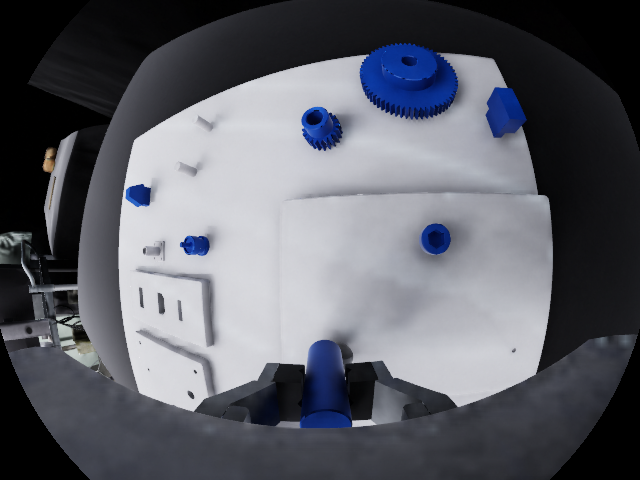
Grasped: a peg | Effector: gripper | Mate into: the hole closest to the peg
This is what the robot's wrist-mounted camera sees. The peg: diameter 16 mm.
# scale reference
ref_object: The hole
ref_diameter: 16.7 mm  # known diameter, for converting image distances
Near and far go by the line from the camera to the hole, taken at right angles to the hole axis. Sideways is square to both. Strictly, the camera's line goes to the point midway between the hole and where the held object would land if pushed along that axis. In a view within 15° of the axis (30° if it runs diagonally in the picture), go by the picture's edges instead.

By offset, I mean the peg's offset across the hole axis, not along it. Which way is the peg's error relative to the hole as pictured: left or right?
Left
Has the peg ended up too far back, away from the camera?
No
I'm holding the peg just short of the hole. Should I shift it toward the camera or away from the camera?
I should shift it away from the camera.
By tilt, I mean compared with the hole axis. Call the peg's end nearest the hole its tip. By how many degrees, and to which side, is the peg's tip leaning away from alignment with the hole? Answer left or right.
17 degrees, left
